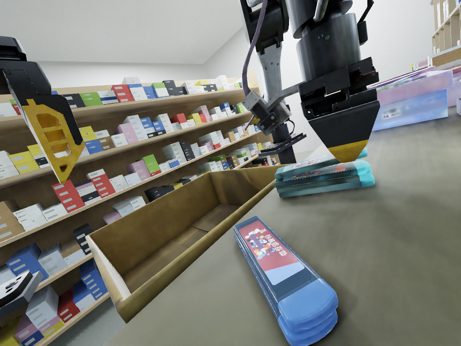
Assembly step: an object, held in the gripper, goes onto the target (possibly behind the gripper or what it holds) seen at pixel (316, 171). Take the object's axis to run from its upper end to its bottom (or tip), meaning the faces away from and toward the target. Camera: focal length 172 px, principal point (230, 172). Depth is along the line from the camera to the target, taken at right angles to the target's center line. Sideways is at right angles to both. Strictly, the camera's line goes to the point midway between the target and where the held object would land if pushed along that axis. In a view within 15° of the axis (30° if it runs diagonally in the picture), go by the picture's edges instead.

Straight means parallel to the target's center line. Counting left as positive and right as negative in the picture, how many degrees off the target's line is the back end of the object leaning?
5°

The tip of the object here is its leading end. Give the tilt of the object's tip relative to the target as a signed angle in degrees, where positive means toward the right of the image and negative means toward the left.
+5°

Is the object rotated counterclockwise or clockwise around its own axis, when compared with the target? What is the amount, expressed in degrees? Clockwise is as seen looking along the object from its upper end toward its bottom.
clockwise, 2 degrees

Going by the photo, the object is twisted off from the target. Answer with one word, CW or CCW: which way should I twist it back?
CCW

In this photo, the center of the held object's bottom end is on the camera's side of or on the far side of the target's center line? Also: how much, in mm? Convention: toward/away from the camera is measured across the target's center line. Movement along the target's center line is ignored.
Can't tell exactly from this view: probably between 3.0 mm to the camera's side and 14.0 mm to the far side. A closer look or another angle would help.

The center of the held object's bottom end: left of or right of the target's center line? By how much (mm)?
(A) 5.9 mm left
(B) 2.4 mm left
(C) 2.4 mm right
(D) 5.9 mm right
C

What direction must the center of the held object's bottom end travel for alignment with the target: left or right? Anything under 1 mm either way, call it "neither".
left

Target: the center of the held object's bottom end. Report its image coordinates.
(317, 165)

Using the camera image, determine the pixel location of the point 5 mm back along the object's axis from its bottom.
(316, 162)

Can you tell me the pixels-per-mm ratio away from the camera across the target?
0.3

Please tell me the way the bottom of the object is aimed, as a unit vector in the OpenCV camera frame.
[0.40, 0.90, 0.19]

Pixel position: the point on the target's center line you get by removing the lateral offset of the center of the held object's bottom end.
(315, 168)

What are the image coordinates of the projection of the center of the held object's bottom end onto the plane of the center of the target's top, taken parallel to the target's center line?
(318, 169)

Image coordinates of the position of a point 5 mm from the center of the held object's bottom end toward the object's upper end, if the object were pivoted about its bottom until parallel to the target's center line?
(316, 162)
